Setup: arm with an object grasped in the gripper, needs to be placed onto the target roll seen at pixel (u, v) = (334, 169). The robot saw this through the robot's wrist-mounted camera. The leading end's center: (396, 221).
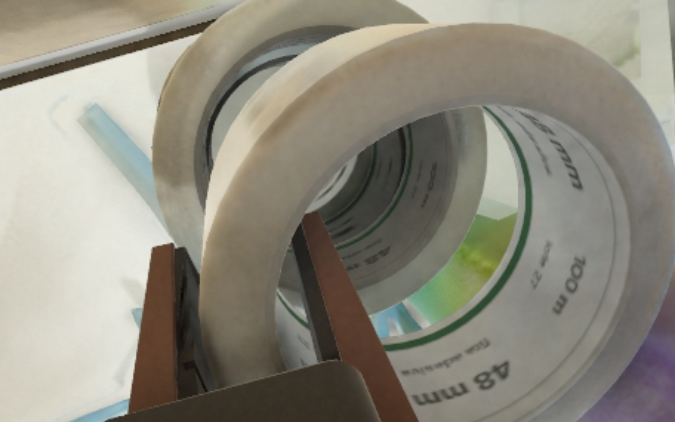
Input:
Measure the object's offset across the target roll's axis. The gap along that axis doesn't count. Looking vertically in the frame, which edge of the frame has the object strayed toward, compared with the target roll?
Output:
The bottom edge
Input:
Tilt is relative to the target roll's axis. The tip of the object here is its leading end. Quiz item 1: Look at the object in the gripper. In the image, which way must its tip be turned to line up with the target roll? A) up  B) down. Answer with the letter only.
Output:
B
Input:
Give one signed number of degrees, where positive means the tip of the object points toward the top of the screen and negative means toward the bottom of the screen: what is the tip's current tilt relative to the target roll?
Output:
6
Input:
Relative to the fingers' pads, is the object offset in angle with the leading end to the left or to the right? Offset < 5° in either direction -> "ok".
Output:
ok
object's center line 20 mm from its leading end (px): (421, 248)
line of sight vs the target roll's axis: 14°
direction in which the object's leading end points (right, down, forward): [-0.25, -0.37, 0.89]
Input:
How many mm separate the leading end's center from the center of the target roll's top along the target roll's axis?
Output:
Hard to tell when looking along the axis: probably 15 to 32 mm. A side view would help.
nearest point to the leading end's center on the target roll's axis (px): (351, 181)
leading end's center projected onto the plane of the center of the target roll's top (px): (374, 204)
